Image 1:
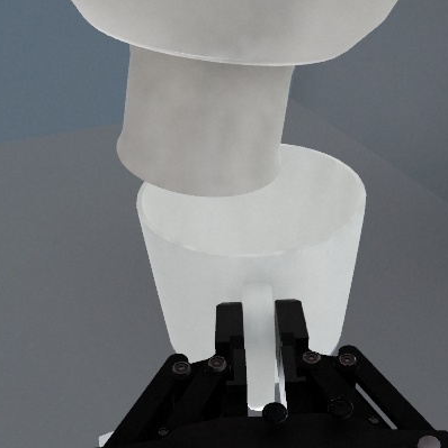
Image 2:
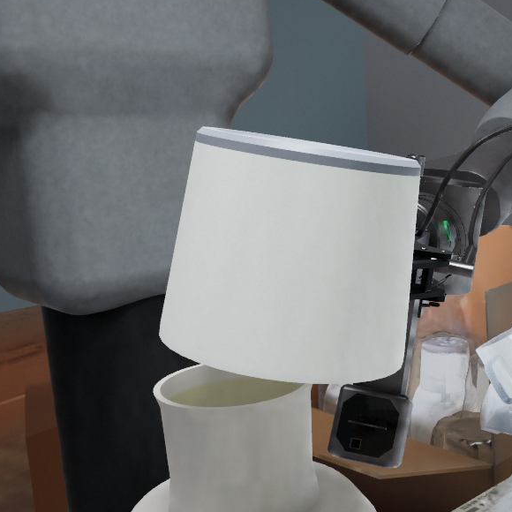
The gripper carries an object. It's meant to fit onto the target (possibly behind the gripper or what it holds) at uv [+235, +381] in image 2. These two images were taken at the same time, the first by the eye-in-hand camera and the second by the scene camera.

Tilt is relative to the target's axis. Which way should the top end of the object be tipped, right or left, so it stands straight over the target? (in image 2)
It should be tipped left.
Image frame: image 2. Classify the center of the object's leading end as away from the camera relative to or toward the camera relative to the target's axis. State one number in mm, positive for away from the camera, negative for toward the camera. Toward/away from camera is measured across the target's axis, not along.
-11.5
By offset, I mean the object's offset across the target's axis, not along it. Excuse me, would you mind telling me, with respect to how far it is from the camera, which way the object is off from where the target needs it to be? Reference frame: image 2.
Too near the camera
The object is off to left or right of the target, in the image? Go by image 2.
Right
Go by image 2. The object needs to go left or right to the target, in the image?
Left
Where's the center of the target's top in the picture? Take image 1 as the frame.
(199,150)
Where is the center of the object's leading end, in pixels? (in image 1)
(251,189)
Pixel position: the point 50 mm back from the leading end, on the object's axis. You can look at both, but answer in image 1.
(254,287)
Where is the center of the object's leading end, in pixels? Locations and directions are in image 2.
(283,343)
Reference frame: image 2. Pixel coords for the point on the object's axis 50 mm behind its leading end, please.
(301,212)
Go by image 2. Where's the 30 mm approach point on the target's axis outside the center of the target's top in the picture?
(229,306)
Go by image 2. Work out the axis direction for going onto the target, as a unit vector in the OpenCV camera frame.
[0.04, 0.98, 0.21]
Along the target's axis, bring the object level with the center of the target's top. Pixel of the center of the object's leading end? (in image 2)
(286,385)
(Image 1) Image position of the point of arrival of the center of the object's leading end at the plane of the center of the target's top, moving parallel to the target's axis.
(257,152)
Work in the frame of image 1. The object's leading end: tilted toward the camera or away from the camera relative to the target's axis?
Away
